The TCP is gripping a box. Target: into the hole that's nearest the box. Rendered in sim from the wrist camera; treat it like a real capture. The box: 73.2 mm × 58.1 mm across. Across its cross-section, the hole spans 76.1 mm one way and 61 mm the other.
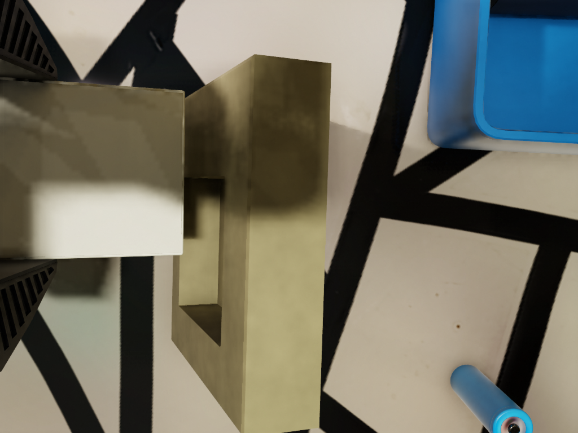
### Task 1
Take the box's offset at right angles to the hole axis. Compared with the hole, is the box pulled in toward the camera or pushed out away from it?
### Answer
Pushed out
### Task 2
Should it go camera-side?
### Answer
Yes.
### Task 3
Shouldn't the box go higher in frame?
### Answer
No
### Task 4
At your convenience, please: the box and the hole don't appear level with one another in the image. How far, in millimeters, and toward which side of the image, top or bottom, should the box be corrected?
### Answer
Toward the bottom, 31.9 mm
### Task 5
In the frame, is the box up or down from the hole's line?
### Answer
It's up from the line in the frame.
